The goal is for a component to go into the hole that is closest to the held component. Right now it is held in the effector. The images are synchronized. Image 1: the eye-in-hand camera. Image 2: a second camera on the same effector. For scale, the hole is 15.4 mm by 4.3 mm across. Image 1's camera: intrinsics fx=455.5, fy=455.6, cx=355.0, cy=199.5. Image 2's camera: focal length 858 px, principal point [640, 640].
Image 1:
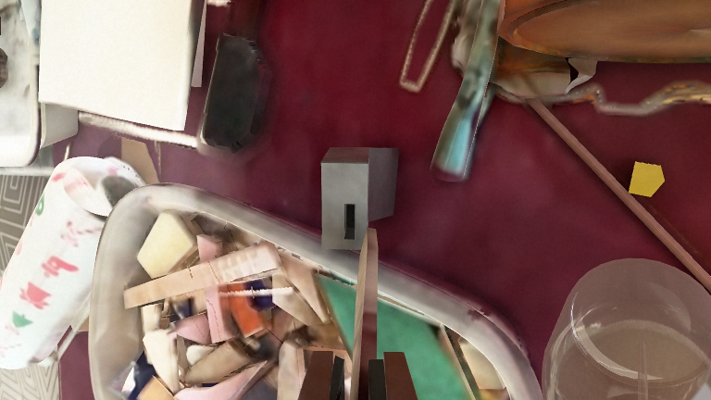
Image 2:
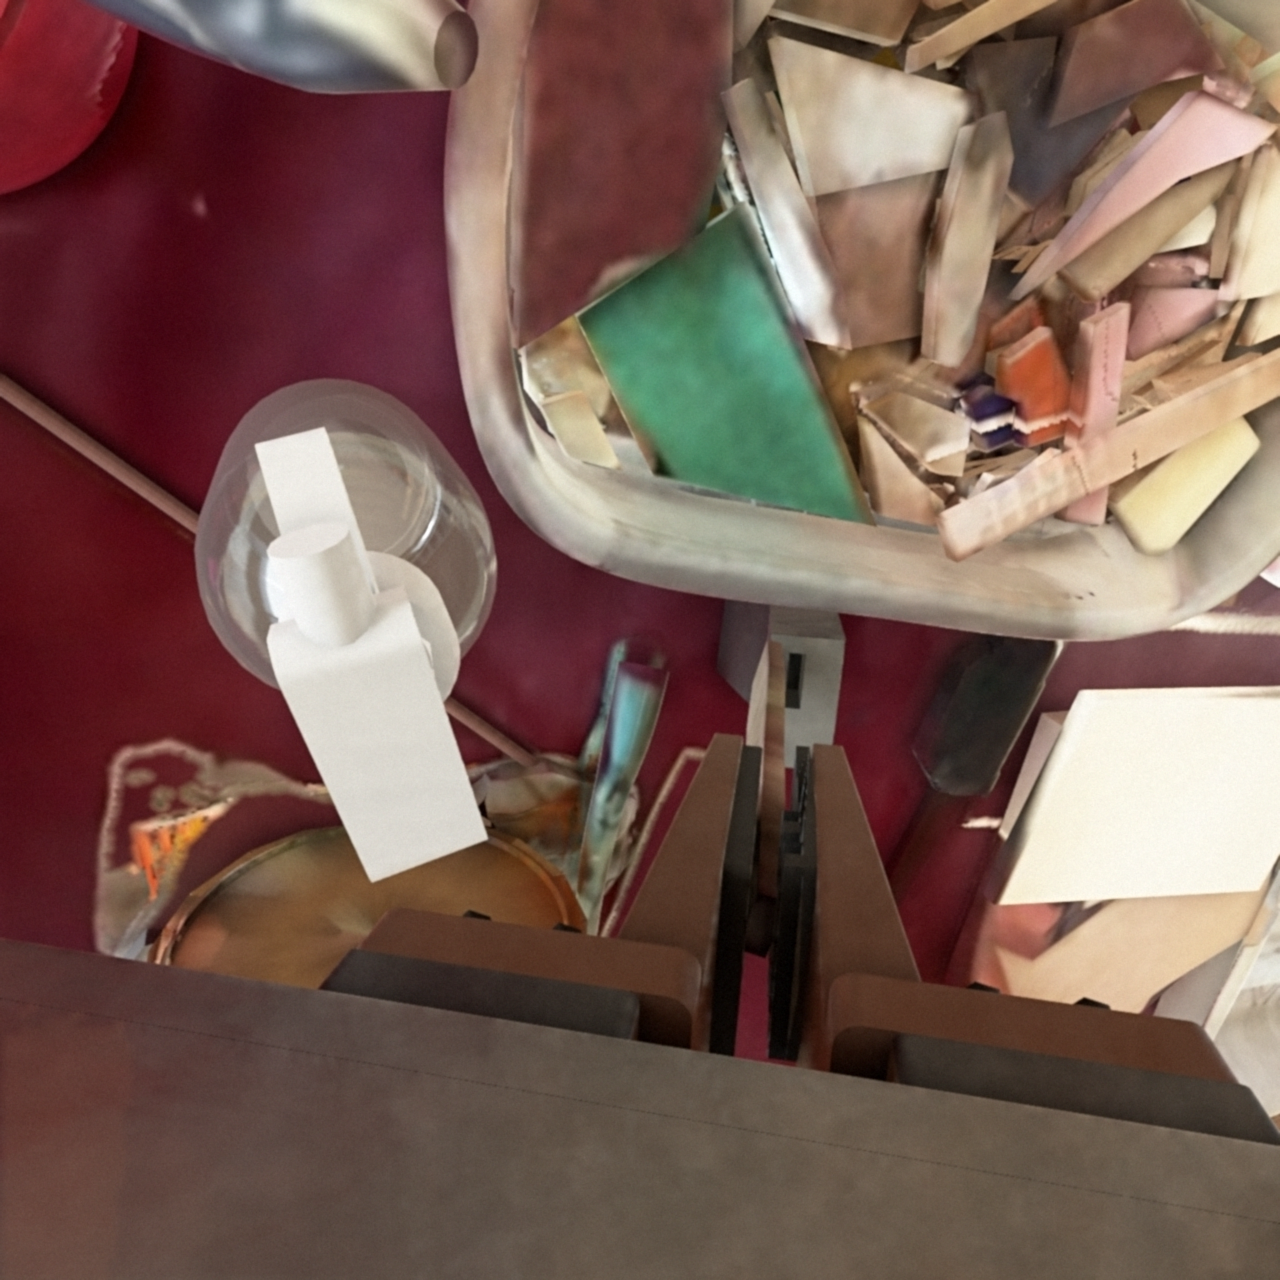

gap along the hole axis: 0.67 cm
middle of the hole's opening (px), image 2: [794, 681]
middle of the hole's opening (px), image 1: [349, 221]

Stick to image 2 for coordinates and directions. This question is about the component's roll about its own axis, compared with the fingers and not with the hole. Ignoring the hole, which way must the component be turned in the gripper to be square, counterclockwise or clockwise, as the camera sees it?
It must be turned counterclockwise in the gripper.
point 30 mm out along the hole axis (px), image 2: [798, 722]
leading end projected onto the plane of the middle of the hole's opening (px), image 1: [368, 236]
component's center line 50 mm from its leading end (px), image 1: [365, 302]
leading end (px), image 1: [367, 242]
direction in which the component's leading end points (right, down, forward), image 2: [0.15, -0.26, 0.95]

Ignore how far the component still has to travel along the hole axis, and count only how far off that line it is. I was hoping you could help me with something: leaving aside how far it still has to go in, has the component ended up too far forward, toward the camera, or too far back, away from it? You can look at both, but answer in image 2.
forward

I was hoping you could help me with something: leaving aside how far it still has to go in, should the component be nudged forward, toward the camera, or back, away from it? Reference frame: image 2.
back
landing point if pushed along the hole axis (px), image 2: [767, 655]

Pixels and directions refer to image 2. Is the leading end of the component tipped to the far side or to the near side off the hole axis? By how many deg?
far side, 0.8 deg

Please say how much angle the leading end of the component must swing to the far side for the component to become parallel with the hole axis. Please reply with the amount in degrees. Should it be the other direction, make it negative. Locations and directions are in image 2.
-0.8
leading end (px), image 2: [767, 663]

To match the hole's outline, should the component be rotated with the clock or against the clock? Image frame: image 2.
against

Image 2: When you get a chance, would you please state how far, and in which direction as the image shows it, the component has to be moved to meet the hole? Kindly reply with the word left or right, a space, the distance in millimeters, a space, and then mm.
right 7.0 mm
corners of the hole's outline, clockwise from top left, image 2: [789, 652], [806, 654], [800, 709], [783, 707]

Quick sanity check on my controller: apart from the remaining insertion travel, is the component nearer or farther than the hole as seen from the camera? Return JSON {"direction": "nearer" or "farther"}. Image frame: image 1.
{"direction": "farther"}
